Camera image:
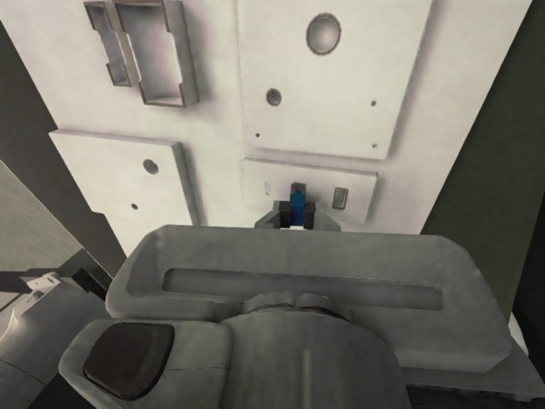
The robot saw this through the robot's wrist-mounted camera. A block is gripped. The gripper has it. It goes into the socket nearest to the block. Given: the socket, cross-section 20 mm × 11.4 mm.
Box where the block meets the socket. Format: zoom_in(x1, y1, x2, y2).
zoom_in(240, 150, 340, 250)
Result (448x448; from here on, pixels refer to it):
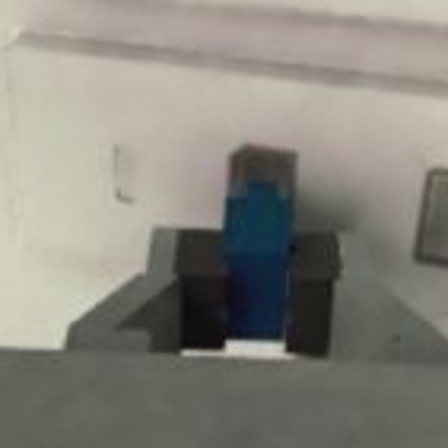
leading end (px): (258, 217)
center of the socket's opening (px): (259, 193)
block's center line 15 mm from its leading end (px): (256, 261)
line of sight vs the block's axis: 35°
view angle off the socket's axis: 35°
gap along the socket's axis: 3.5 mm
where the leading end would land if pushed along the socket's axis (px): (261, 207)
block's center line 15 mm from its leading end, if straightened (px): (243, 260)

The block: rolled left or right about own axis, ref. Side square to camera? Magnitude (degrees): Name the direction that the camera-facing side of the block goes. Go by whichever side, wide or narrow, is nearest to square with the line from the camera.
1° left

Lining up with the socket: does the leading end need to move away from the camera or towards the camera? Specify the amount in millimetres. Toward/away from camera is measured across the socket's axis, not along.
3.2 mm towards

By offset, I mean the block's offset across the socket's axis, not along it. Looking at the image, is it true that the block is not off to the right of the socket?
No

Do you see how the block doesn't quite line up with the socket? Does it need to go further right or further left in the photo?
It needs to go further left.

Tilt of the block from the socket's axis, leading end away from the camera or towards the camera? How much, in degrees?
2° away

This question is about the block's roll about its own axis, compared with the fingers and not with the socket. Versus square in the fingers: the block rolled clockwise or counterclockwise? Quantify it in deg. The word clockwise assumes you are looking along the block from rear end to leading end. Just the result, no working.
2° counterclockwise

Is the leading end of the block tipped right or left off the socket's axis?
left
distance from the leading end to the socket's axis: 3.4 mm
